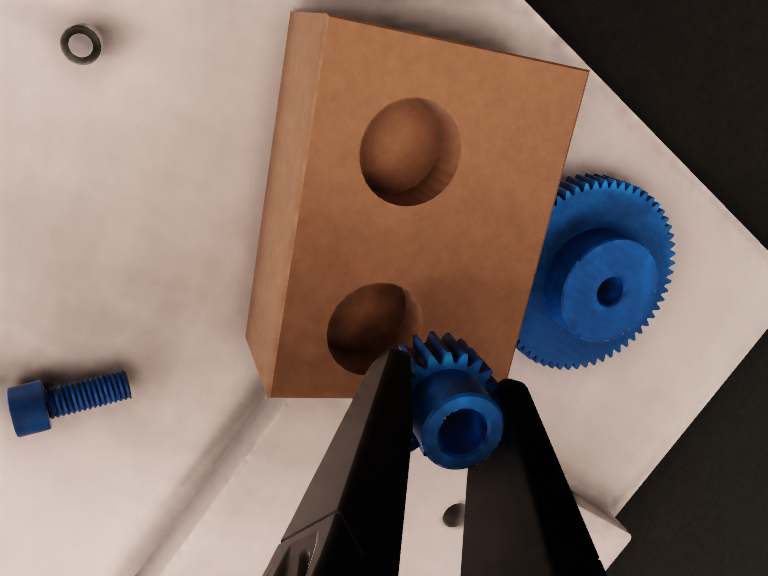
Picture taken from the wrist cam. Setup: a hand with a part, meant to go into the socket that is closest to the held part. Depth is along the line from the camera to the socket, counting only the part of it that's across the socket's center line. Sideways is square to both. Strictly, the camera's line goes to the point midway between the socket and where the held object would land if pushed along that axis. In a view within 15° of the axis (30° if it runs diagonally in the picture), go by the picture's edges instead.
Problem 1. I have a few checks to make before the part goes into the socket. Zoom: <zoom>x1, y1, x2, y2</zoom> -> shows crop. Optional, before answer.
<zoom>250, 210, 500, 460</zoom>
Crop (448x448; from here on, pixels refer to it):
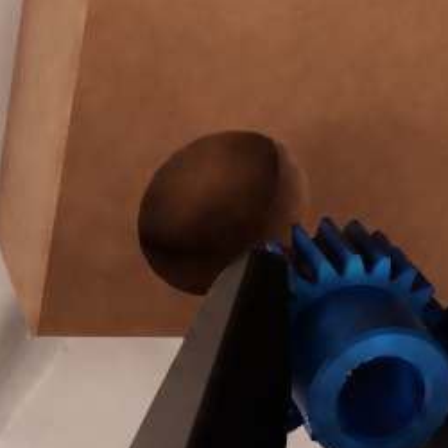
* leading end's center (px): [321, 308]
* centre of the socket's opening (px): [225, 215]
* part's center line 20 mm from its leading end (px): [381, 397]
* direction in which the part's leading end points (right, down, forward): [-0.24, -0.31, 0.92]
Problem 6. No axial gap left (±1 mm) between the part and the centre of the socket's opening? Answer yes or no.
no
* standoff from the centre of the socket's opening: 32 mm
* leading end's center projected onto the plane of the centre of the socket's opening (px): [231, 197]
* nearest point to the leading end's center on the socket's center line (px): [313, 329]
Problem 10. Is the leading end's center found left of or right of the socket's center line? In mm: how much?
right, 2 mm
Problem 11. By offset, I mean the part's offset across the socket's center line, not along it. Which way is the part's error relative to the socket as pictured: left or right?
Right
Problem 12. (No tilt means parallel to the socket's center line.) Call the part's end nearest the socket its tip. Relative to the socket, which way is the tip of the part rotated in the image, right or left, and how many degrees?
Right, 2 degrees
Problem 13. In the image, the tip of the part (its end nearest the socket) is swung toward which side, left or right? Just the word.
right
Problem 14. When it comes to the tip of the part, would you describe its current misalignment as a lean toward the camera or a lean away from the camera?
Away
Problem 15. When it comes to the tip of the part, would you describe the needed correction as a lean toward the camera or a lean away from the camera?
Toward
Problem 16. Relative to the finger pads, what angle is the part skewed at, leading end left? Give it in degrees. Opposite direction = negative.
0
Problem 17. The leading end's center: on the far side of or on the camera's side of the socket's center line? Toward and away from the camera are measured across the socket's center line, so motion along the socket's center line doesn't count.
camera's side
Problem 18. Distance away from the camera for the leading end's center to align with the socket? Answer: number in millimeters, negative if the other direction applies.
2
